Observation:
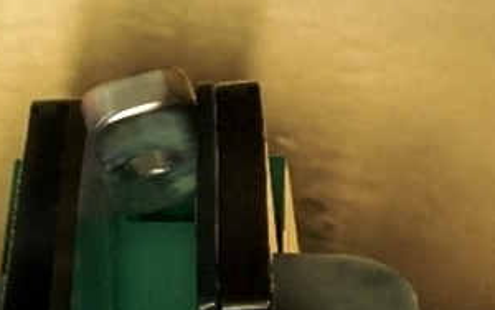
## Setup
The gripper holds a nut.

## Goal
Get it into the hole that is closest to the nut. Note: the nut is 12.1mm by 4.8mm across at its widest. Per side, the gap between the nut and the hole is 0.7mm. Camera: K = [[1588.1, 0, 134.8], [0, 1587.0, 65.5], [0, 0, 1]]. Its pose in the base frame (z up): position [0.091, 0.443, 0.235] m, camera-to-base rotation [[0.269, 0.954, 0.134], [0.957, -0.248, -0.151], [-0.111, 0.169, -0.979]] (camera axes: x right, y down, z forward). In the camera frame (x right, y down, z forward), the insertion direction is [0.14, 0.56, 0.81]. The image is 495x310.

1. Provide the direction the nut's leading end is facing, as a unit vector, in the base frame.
[0.60, -0.14, -0.78]
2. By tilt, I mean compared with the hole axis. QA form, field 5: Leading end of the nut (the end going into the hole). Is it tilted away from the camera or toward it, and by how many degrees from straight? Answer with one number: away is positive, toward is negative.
6°
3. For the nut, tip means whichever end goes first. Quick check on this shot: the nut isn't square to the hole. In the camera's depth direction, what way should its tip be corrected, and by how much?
Toward the camera, 6°
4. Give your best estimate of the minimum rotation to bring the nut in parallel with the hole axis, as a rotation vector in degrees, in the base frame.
[0, -6, 1]
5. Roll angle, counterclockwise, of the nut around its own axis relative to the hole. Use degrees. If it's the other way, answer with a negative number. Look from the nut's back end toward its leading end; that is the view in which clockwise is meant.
18
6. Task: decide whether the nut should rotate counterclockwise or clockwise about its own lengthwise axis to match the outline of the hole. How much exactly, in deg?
Clockwise, 18 degrees
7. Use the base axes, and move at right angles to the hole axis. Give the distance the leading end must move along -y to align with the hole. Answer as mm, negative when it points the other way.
-2.2
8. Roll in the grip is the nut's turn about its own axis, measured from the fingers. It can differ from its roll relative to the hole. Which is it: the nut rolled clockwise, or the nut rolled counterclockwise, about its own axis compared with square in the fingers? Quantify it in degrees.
Counterclockwise, 12 degrees
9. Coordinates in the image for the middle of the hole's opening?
(181, 200)
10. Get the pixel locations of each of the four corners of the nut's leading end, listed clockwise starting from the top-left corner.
(113, 185), (196, 162), (207, 198), (123, 221)
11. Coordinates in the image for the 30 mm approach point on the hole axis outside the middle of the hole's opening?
(147, 59)
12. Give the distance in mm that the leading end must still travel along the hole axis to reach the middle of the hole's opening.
3.5 mm
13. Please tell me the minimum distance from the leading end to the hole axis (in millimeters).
2.2 mm
